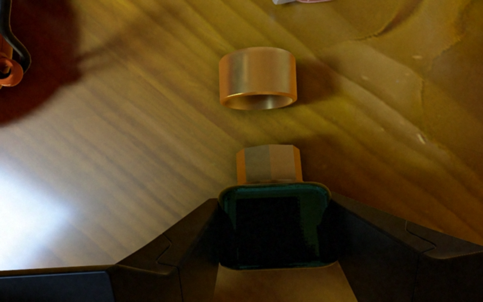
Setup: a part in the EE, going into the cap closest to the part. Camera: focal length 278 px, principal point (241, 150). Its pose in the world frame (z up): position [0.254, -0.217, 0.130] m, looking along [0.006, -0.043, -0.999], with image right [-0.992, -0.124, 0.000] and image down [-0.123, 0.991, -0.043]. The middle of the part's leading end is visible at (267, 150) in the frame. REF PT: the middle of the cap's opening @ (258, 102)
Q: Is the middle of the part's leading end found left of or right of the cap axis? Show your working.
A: Leading end at (267, 150), cap at (258, 102)
Gap along the axis ≈ 19.1 mm
Pushed straight in, it lands at (265, 104)
Its miss has a component of 7.5 px right
Scale that way ≈ 2.49 px/mm
Offset = 7.5 / 2.49 = 3.0 mm
Answer: right

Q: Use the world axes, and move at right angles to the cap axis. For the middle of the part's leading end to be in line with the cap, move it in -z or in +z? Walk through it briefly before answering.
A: Move right ≈ -3.0 mm, along [-0.98, -0.16, 0.08]
Move away from the camera ≈ -2.9 mm, along [-0.08, -0.01, -1.00]
z: -3.0 × 0.08 + -2.9 × -1.0 = 2.7 mm
Answer: +z

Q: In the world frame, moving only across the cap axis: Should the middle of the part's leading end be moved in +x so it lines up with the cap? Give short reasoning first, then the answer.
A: Move right ≈ -3.0 mm, along [-0.98, -0.16, 0.08]
Move away from the camera ≈ -2.9 mm, along [-0.08, -0.01, -1.00]
x: -3.0 × -0.98 + -2.9 × -0.08 = 3.2 mm
Answer: yes

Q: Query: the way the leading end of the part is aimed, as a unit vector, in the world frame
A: [0.16, -0.97, -0.20]

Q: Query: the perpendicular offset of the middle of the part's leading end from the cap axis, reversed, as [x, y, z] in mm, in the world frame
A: [3.2, 0.5, 2.6]

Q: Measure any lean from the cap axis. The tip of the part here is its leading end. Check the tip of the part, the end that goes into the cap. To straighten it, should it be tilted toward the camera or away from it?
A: Toward the camera

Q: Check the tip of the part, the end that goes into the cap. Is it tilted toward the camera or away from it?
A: Away from it
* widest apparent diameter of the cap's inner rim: 68 px
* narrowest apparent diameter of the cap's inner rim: 15 px
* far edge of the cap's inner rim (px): (258, 109)
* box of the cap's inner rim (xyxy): [224, 94, 292, 109]
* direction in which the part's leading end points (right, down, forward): [-0.04, -0.97, 0.24]
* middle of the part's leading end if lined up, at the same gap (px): (260, 150)
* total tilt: 11 degrees
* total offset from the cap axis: 4.2 mm
